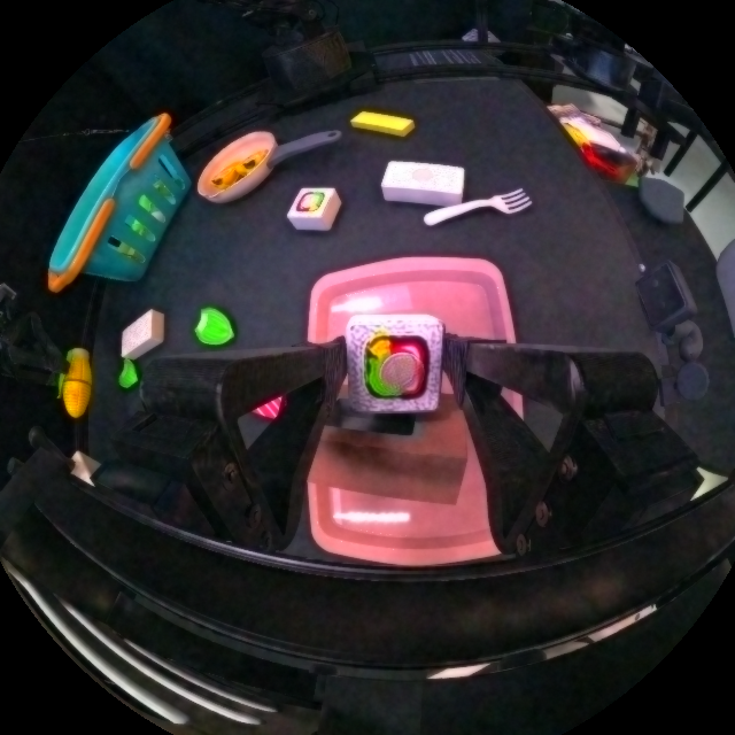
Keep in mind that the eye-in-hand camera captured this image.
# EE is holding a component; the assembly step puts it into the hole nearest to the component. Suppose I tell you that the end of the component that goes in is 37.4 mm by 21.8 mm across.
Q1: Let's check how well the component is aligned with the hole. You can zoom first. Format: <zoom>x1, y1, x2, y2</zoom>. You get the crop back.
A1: <zoom>310, 250, 550, 490</zoom>
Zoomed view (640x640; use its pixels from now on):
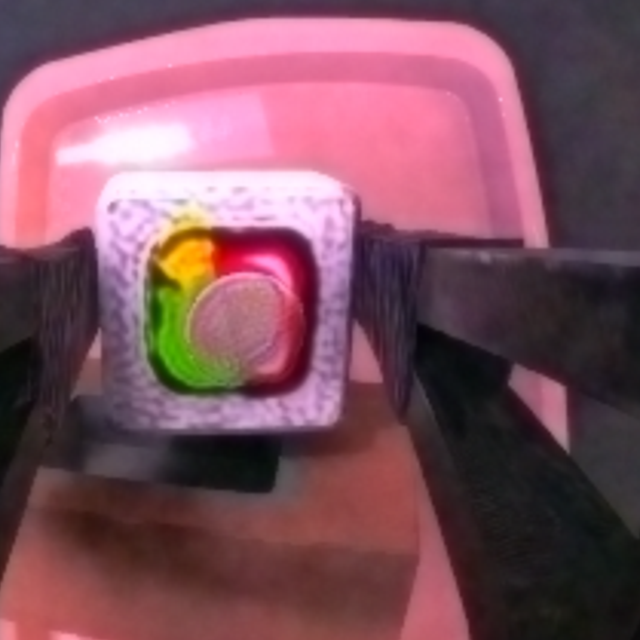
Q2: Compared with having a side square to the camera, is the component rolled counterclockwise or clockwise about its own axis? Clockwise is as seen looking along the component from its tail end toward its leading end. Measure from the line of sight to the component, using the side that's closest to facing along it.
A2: counterclockwise
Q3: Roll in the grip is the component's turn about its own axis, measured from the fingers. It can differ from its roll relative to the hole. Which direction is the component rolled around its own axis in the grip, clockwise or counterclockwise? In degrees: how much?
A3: counterclockwise, 6°
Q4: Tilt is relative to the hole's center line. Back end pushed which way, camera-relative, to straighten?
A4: Toward the camera.
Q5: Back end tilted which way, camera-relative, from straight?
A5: Away from the camera.
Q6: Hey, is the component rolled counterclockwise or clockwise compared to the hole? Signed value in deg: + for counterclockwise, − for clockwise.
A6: 15
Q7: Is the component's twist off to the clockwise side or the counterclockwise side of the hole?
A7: counterclockwise
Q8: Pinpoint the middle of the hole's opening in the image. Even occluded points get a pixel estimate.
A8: (163, 440)
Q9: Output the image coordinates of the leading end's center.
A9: (221, 411)
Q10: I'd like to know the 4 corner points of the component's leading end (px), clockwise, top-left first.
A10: (113, 388), (316, 386), (343, 434), (107, 439)
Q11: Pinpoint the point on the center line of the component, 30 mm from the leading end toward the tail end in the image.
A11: (224, 229)
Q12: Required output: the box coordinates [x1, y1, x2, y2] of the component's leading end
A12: [107, 386, 343, 439]
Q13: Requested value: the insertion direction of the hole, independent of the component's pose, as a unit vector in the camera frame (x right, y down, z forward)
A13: [0.03, 0.91, 0.41]
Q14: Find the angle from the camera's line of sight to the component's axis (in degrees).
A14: 67°
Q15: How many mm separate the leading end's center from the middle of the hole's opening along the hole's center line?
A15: 6.0 mm
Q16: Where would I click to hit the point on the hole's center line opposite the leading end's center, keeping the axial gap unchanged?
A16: (162, 409)
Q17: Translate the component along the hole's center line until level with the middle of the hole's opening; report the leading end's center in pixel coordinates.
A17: (220, 441)
